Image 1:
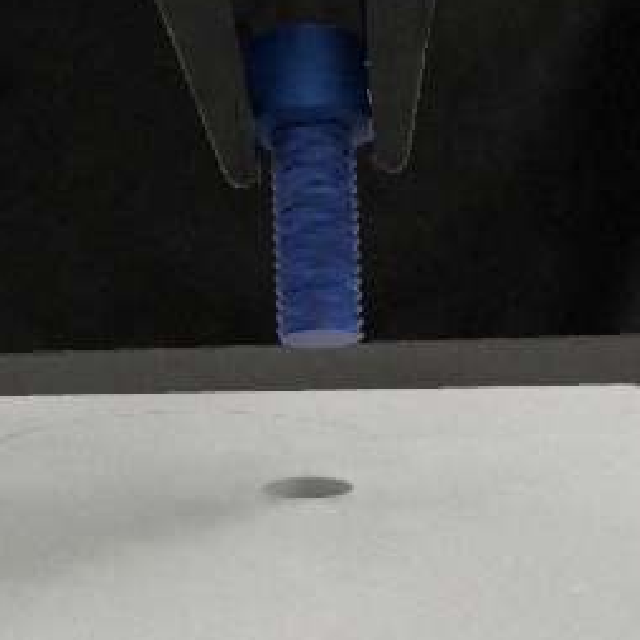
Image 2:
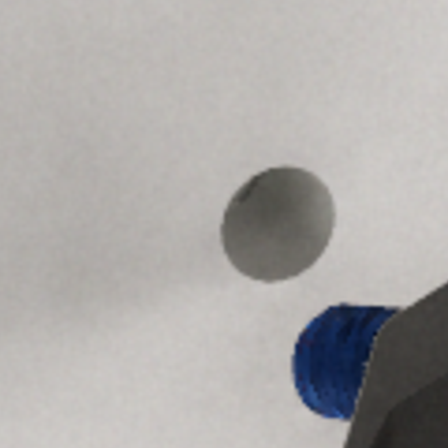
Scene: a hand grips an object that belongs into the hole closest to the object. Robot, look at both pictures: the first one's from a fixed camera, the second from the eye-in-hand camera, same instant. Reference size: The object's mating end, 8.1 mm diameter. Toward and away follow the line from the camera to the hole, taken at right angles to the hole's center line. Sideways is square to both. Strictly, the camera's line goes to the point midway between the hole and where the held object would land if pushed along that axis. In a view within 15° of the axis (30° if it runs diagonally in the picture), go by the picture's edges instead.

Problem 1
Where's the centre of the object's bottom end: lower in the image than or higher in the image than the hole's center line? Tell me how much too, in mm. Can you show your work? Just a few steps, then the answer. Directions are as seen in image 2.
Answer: Leading end at (338, 361), hole at (279, 225)
Gap along the axis ≈ 15.2 mm
Pushed straight in, it lands at (255, 283)
Its miss has a component of 59.5 px toward the bottom of the picture
Scale that way ≈ 13.4 px/mm
Offset = 59.5 / 13.4 = 4.4 mm
Answer: 4.4 mm lower
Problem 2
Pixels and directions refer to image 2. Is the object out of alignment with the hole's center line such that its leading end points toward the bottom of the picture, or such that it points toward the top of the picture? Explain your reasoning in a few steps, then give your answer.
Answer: Leading end at (338, 361)
10 mm back along its center line: (424, 370)
If it were straight, that would be at (399, 418)
The difference has a component of 52.7 px toward the top of the picture
At about 15.0 px/mm, that's 52.7 / 15.0 = 3.5 mm
Its back end leans asin(3.5 / 10) = 20° that way, so its leading end points toward the bottom of the picture
Answer: Down
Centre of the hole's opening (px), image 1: (307, 486)
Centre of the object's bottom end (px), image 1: (320, 339)
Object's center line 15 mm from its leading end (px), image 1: (314, 184)
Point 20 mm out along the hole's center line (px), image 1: (306, 283)
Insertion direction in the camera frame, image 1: [-0.01, 0.97, 0.24]
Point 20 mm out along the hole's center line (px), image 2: (394, 325)
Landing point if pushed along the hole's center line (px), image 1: (321, 497)
